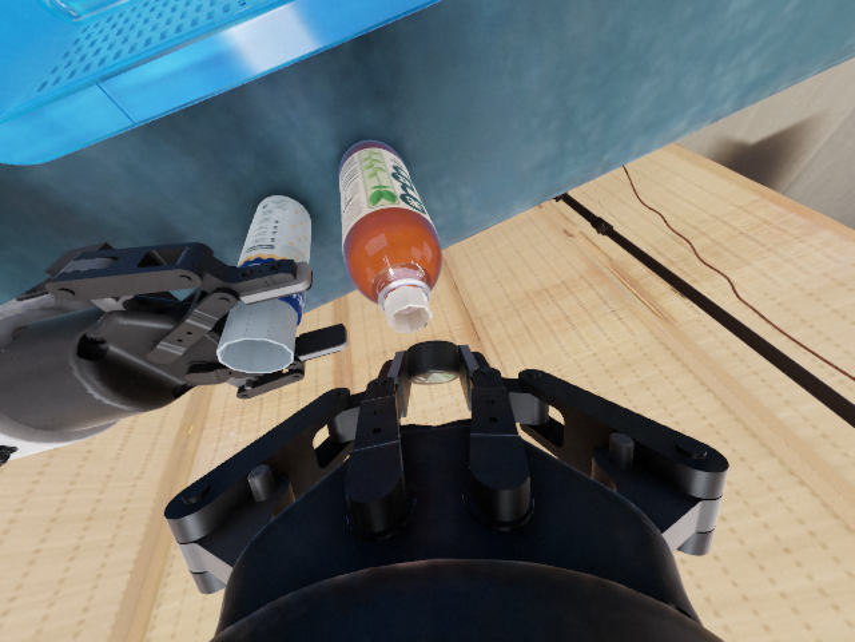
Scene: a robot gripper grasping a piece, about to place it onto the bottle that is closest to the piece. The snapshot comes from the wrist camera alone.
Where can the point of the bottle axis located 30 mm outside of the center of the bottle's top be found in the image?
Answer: (422, 367)
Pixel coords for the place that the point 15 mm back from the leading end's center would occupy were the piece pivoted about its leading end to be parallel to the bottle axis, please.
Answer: (438, 372)
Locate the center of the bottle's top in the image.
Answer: (410, 319)
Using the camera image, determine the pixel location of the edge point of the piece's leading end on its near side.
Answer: (428, 340)
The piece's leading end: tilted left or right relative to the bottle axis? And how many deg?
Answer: right, 10°
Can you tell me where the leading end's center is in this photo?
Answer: (431, 350)
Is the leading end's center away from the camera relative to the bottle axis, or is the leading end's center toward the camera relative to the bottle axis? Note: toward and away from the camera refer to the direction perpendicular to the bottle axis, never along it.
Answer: away
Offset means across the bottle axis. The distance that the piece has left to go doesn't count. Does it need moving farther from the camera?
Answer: No.
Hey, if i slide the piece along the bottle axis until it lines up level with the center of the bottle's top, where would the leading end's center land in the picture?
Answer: (427, 335)
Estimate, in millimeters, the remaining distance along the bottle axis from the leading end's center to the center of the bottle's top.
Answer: 11.2 mm
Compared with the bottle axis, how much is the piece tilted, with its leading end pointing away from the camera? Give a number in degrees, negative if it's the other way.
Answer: -9
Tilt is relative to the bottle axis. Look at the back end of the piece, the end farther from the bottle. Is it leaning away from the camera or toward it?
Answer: Away
